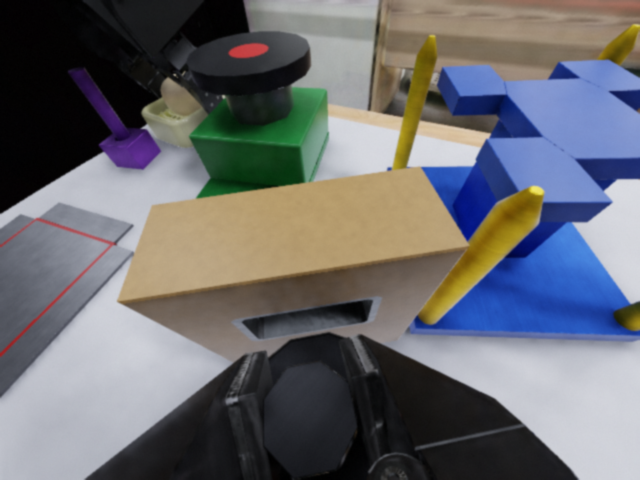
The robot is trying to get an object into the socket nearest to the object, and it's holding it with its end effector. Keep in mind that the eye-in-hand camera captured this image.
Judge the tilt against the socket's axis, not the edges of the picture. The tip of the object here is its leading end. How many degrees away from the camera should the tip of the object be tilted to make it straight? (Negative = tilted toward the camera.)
-6.0°
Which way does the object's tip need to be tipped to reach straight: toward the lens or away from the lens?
Toward the lens, by 6.0°.
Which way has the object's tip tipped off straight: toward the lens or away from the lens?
Away from the lens, by 6.0°.
